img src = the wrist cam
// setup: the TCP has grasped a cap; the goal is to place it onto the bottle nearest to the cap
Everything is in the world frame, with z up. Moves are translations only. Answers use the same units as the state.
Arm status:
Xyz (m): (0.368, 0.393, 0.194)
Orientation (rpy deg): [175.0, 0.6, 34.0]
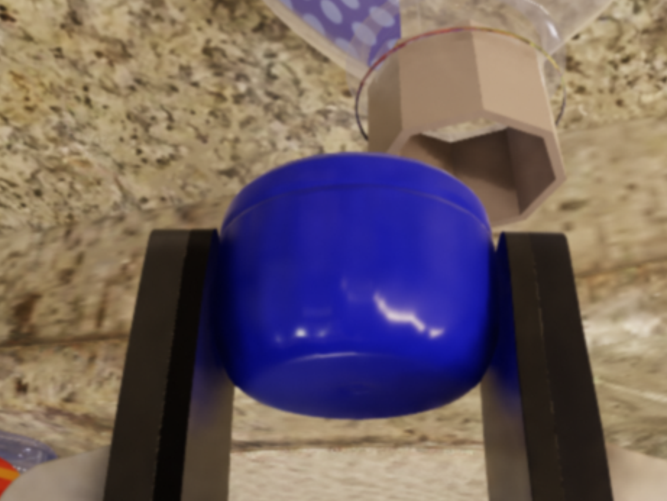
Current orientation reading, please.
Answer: [175.0, 0.6, 34.0]

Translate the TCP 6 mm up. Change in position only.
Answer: (0.000, 0.000, 0.006)

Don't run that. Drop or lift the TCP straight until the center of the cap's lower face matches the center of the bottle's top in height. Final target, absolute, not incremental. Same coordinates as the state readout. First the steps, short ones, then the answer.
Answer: Now at (0.368, 0.393, 0.194)
Move by (0.000, 0.000, -0.010)
x: 0.368 + 0.000 = 0.368
y: 0.393 + 0.000 = 0.393
z: 0.194 - 0.010 = 0.184
=> (0.368, 0.393, 0.184)
